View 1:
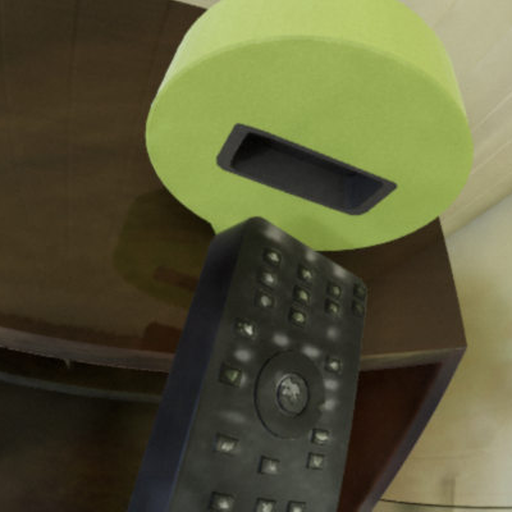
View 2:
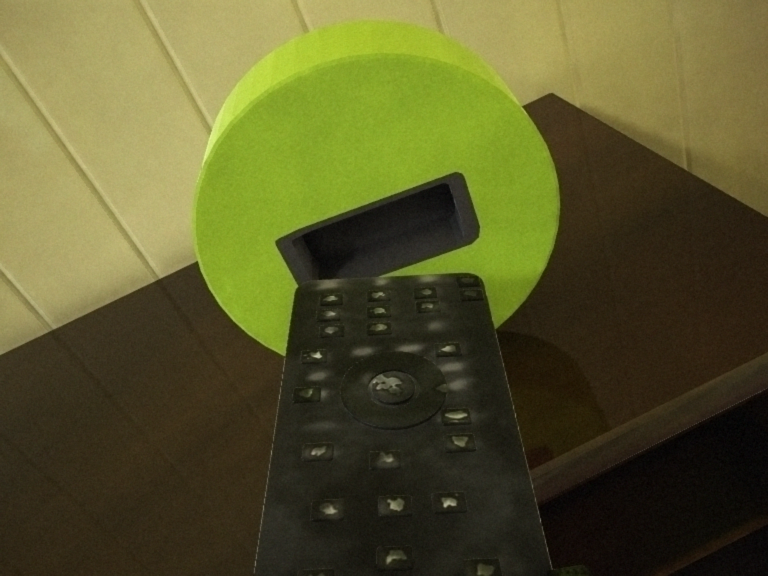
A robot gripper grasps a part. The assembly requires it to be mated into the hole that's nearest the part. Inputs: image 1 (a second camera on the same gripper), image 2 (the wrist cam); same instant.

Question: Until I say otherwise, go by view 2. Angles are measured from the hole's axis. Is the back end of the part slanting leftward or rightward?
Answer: It slants leftward.
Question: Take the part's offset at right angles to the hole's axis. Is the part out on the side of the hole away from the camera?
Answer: Yes
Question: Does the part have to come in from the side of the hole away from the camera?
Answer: Yes
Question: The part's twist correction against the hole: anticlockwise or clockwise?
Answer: The twist correction is anticlockwise.
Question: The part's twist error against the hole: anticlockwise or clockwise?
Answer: The twist error is clockwise.
